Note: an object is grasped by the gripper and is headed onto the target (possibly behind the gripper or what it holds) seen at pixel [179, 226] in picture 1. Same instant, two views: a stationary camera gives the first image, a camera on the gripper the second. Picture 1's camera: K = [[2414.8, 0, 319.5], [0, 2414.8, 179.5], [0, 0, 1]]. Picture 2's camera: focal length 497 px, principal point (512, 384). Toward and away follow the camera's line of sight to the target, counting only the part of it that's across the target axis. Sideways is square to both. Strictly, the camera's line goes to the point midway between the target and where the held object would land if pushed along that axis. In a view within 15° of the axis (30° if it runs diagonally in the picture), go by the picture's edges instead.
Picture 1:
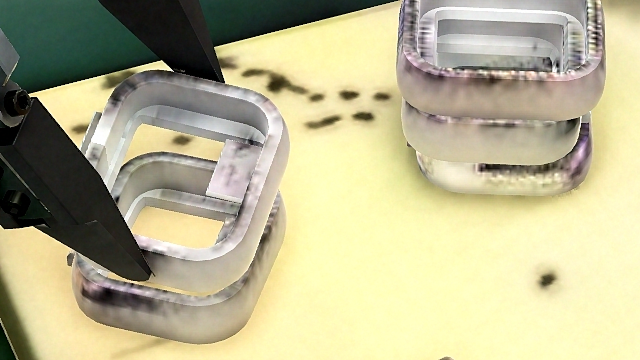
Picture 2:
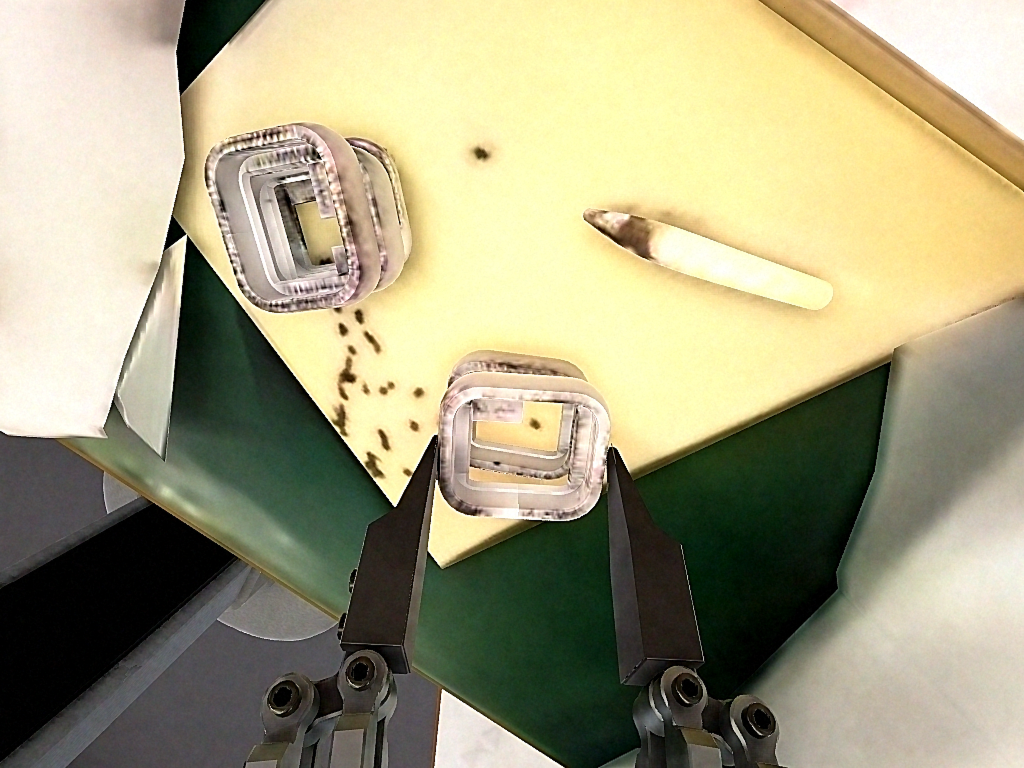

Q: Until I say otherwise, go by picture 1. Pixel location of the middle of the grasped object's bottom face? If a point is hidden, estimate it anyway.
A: (179, 191)
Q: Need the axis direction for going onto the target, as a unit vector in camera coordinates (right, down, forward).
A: [0.00, 0.73, 0.69]
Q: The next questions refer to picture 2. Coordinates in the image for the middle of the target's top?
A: (512, 422)
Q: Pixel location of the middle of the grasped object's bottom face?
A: (521, 440)
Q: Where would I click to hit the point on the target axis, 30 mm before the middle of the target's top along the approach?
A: (492, 465)
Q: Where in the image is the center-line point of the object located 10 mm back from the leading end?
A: (523, 454)
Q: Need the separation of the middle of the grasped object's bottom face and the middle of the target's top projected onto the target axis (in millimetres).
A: 18 mm
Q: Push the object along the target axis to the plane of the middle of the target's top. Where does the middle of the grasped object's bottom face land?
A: (531, 417)
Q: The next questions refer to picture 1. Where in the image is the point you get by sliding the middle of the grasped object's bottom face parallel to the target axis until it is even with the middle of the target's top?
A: (183, 247)
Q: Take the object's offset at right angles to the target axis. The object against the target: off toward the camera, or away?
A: toward the camera
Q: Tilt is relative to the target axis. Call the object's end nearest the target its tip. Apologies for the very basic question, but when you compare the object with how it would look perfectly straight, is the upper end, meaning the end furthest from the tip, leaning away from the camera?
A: No
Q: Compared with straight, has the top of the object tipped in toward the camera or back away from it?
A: It has tipped 12.8 degrees in toward the camera.
